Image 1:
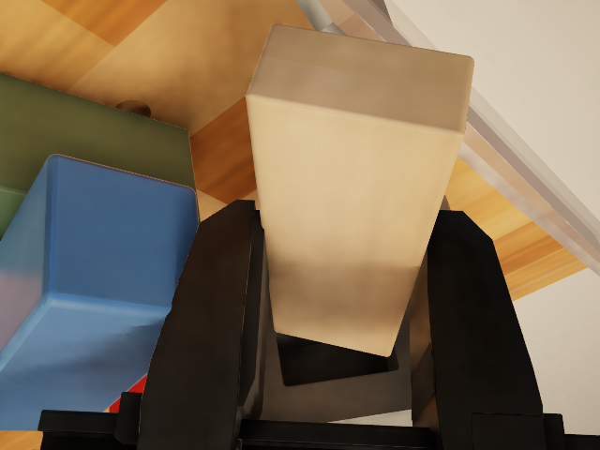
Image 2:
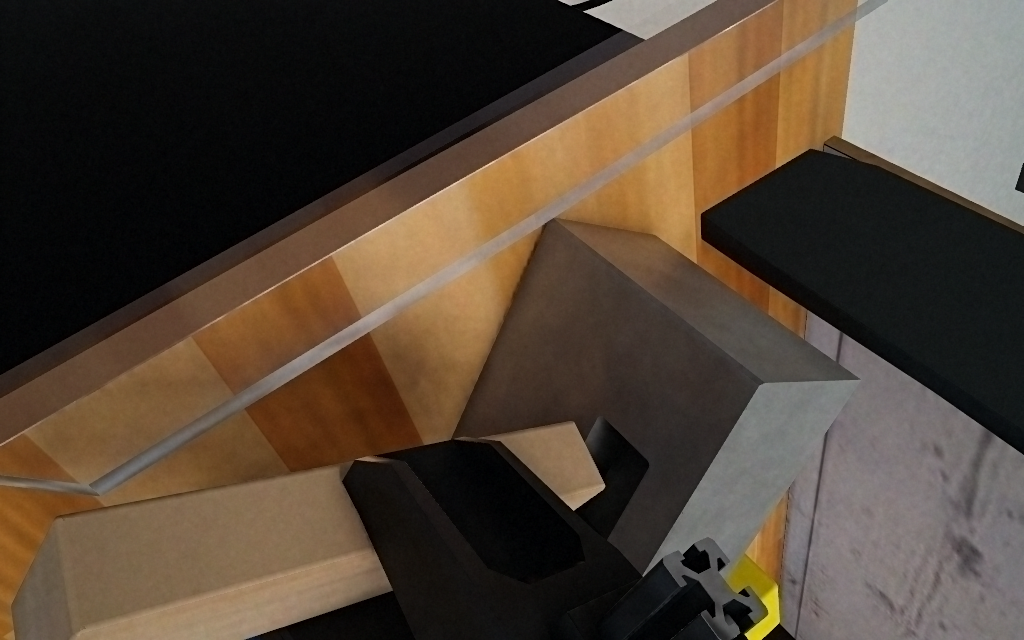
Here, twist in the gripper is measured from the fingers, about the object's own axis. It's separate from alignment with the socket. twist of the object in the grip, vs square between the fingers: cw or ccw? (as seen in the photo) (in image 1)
cw

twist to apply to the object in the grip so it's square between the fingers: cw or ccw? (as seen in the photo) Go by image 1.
ccw

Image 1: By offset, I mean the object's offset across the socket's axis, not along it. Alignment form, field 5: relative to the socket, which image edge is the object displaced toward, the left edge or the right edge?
Left edge

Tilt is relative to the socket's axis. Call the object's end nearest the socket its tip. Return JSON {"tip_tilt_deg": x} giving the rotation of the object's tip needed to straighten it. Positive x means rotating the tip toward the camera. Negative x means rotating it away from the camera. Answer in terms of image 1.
{"tip_tilt_deg": 2}

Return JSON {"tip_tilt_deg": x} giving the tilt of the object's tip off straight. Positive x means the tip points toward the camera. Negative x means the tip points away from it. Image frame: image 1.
{"tip_tilt_deg": -2}

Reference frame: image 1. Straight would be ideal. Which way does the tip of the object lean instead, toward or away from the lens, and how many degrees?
Away from the lens, 2°

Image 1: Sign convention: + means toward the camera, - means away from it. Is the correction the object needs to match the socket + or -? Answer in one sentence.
The correction is +.

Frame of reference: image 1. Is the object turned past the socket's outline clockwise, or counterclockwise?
clockwise

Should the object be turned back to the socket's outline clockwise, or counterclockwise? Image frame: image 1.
counterclockwise
